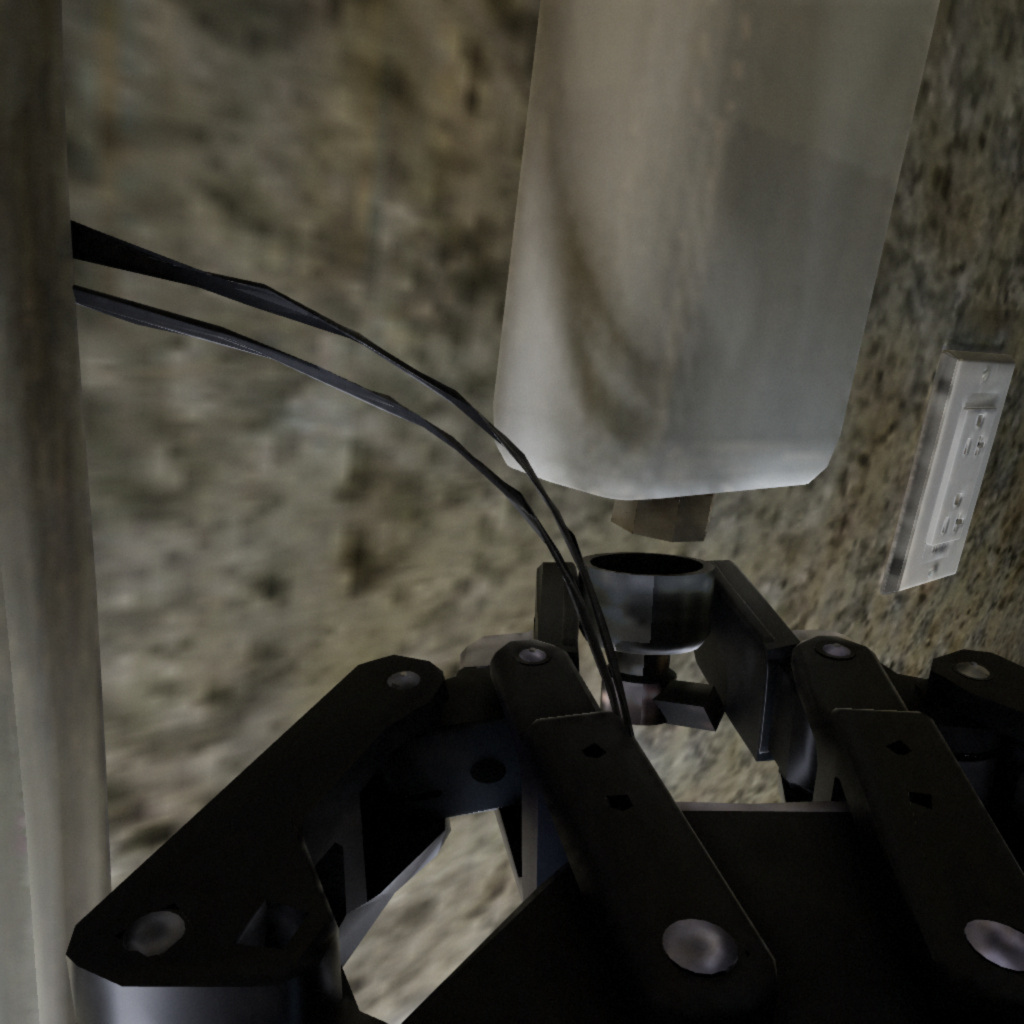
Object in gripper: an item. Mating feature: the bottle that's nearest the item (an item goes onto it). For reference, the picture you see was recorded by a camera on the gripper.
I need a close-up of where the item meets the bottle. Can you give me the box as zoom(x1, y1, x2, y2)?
zoom(470, 400, 810, 740)
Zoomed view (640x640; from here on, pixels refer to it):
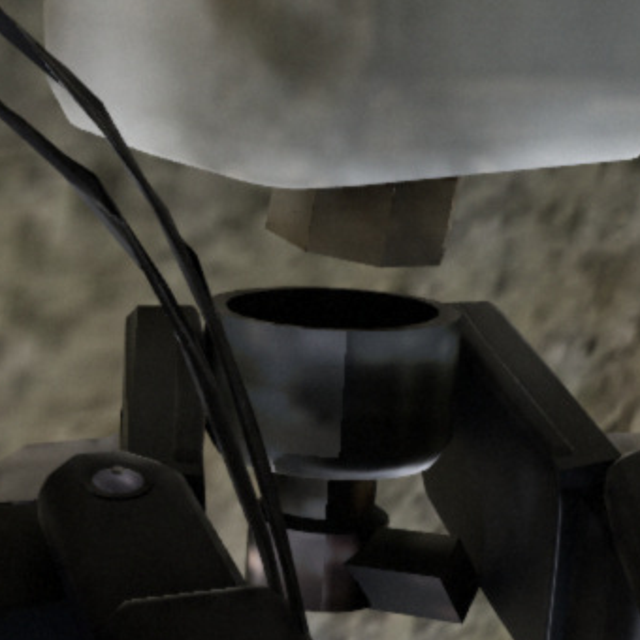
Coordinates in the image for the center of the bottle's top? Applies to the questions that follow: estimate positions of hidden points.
(357, 238)
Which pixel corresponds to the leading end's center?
(331, 302)
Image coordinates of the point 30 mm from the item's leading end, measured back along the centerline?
(313, 584)
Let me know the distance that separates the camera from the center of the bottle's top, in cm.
17.0 cm
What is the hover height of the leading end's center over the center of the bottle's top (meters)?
0.0039 m
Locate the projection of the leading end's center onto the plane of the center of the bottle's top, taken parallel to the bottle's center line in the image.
(338, 265)
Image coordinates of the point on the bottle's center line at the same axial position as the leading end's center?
(350, 272)
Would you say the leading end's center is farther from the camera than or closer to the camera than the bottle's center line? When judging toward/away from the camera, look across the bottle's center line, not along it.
closer
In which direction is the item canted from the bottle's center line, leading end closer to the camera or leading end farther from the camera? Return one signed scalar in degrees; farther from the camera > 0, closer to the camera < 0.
5
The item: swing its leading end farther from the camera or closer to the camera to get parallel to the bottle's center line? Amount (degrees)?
closer, 5°
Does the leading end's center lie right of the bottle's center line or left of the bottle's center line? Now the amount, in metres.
left, 0.0013 m
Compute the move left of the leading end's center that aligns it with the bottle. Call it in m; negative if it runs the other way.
-0.0013
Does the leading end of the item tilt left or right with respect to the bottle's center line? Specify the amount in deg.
left, 6°
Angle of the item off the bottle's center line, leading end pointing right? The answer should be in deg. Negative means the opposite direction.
-6
